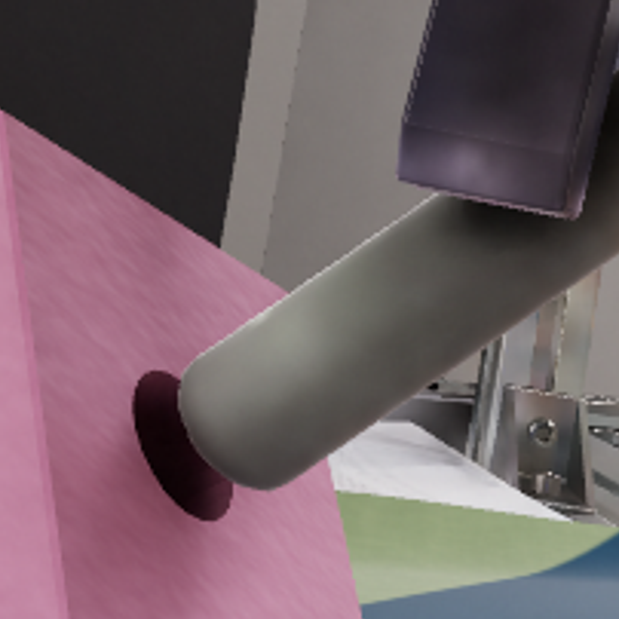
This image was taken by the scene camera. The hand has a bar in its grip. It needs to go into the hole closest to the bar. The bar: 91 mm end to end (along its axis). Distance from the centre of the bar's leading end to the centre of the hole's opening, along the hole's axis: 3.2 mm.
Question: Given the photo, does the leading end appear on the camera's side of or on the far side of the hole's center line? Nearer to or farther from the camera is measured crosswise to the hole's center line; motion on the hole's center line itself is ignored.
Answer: camera's side
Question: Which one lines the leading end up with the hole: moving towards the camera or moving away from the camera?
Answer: away
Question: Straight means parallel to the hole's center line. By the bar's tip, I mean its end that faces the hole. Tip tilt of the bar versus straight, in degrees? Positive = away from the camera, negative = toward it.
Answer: -8°
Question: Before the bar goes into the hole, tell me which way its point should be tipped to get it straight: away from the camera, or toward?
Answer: Away
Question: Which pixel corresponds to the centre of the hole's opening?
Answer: (184, 445)
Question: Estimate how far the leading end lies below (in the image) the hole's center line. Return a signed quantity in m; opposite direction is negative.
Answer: +0.001
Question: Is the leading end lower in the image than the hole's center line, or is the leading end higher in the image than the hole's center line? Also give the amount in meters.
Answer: 0.001 m lower
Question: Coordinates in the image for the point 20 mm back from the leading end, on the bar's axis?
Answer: (369, 334)
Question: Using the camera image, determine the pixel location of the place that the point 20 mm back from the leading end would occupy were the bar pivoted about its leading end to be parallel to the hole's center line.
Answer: (377, 363)
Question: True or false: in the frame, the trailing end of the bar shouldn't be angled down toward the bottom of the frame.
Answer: False
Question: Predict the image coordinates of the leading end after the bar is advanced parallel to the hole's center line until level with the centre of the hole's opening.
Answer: (175, 461)
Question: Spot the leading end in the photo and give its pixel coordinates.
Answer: (203, 448)
